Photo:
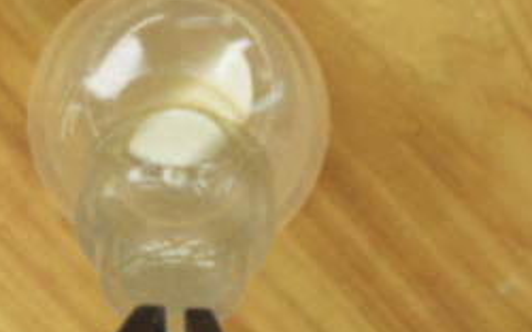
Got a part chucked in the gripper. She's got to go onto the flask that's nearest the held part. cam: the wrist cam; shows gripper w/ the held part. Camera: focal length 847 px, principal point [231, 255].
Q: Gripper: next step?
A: Swing the part's back end 21 degrees toward the viewer, pivoting on its leading end. Then guide it straight on.
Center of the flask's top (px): [178, 161]
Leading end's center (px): [177, 186]
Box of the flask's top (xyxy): [110, 93, 247, 225]
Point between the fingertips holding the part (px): [176, 299]
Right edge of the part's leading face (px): [275, 189]
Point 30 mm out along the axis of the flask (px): [177, 207]
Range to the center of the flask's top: 18.3 cm
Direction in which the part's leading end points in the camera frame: [-0.02, -0.69, 0.72]
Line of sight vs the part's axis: 39 degrees
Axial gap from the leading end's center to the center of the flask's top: 15.1 mm
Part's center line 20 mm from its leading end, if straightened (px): [176, 220]
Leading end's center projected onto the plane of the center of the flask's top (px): [178, 164]
